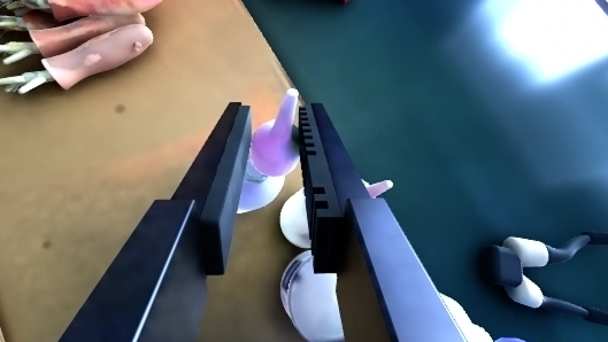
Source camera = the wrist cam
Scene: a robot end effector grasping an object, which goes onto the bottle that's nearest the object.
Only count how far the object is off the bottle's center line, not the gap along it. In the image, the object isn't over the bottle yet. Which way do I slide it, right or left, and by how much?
Left, 4.6 mm
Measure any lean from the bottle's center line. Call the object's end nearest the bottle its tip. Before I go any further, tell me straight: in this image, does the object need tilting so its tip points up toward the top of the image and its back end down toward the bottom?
Yes
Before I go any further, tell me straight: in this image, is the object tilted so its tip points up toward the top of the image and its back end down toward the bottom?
No
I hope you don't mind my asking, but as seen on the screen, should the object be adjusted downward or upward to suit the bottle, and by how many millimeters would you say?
Upward, 1.5 mm
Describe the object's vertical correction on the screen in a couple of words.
Move it up
